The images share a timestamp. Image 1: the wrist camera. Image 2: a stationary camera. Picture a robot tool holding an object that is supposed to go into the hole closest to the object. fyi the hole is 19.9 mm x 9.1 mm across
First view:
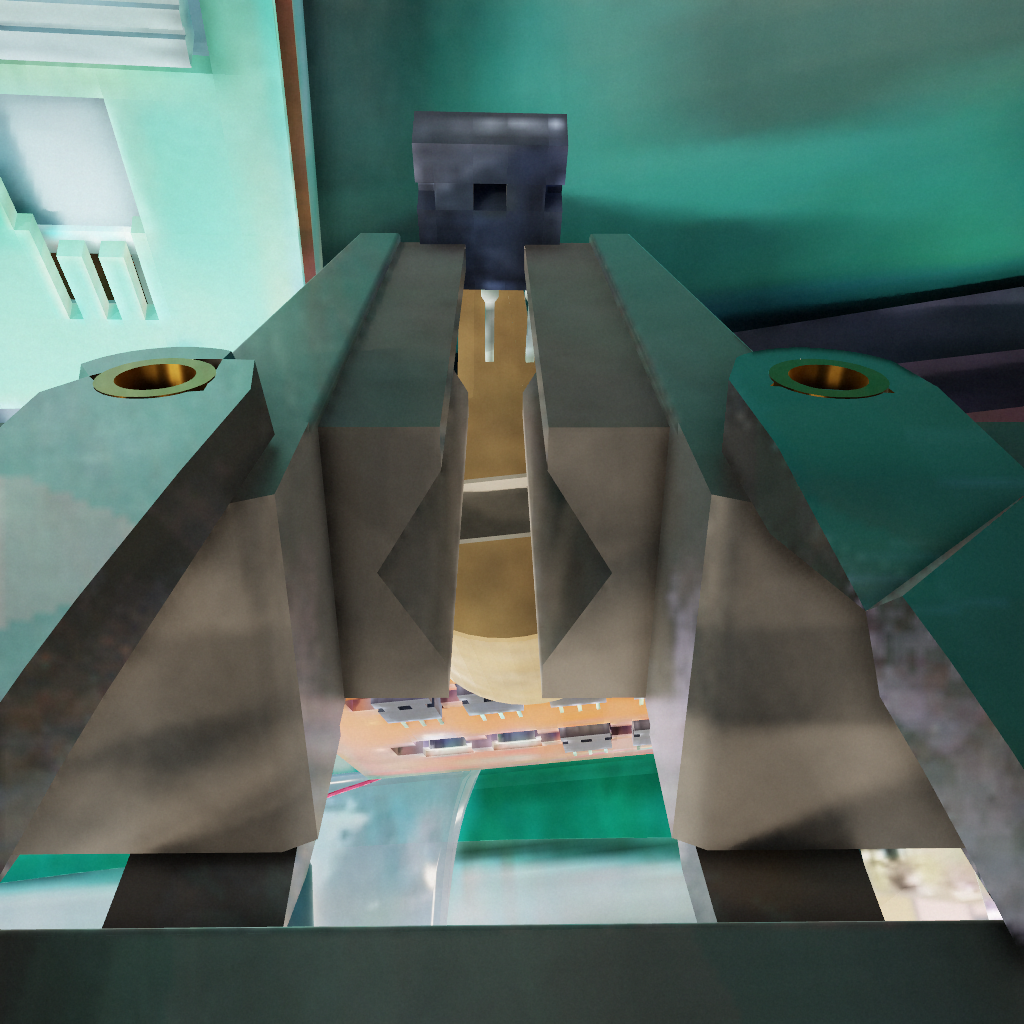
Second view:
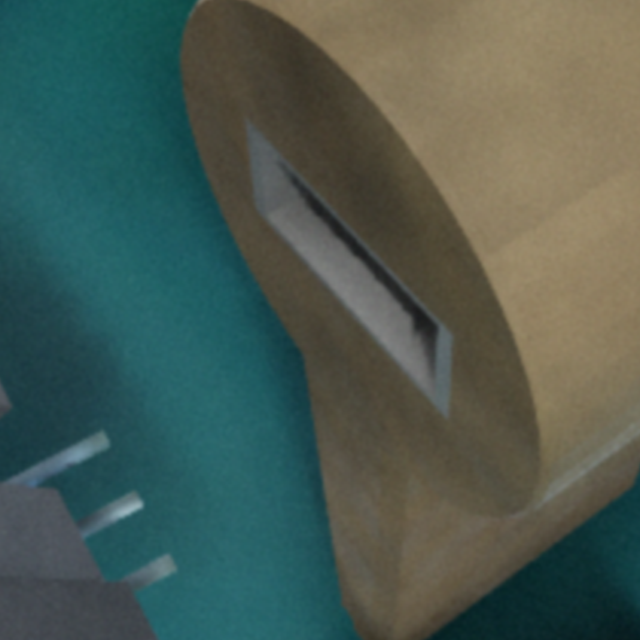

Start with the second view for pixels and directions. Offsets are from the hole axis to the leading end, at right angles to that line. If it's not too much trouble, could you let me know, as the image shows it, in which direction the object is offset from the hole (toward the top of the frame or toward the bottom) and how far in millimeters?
Toward the bottom of the frame, 6.0 mm

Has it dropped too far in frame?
Yes

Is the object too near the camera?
No

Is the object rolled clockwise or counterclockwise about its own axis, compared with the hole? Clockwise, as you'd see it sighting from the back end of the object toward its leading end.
clockwise

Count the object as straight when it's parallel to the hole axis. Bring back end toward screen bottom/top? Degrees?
Toward screen bottom, 5°

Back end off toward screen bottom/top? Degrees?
Toward screen top, 5°

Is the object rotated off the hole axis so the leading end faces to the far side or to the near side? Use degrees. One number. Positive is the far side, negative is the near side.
-7

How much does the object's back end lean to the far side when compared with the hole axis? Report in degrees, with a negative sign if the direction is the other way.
7
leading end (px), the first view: (489, 360)
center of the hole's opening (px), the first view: (506, 506)
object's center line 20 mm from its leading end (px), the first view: (489, 250)
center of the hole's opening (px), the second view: (345, 266)
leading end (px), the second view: (139, 498)
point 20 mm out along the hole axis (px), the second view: (94, 421)
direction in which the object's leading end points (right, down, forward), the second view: [0.86, -0.44, 0.24]
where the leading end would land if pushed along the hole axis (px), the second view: (346, 364)
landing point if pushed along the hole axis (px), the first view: (503, 430)

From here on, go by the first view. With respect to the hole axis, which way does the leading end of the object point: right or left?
left
